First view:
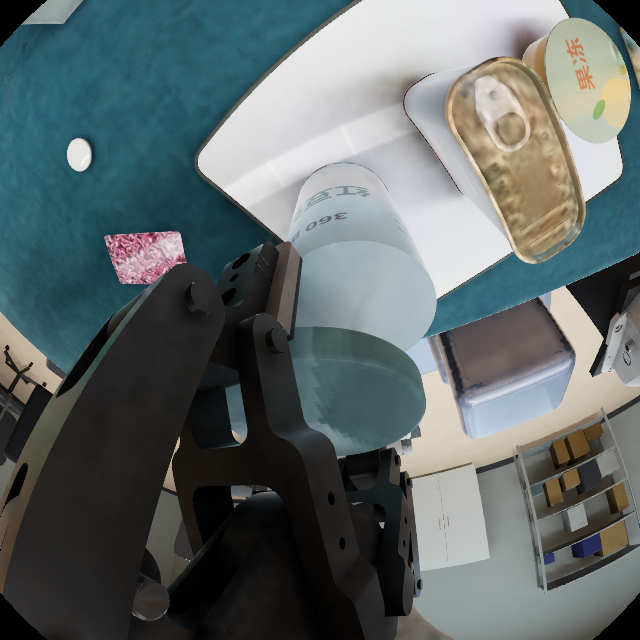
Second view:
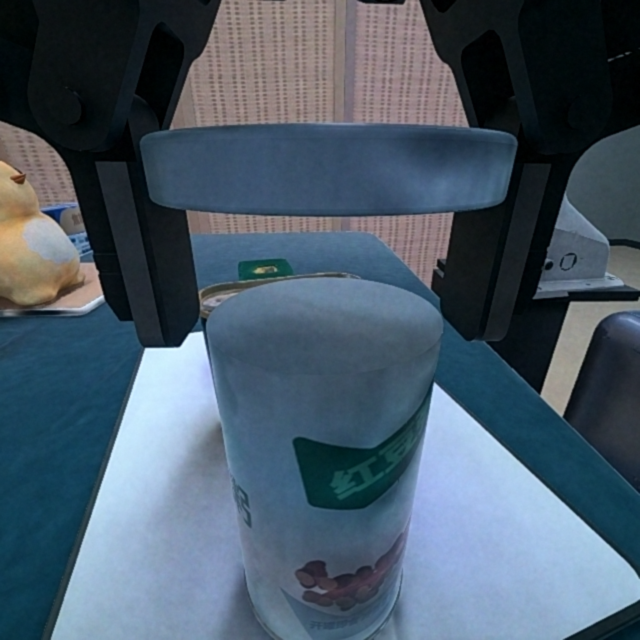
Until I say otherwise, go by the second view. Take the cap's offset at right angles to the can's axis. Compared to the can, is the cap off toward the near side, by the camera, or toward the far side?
Toward the near side, 14.2 mm.
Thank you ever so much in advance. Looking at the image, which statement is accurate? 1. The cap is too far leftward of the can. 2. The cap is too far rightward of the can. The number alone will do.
2
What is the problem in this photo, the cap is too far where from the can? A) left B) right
B
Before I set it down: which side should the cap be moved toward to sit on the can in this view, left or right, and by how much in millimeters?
Left, 0.7 millimeters
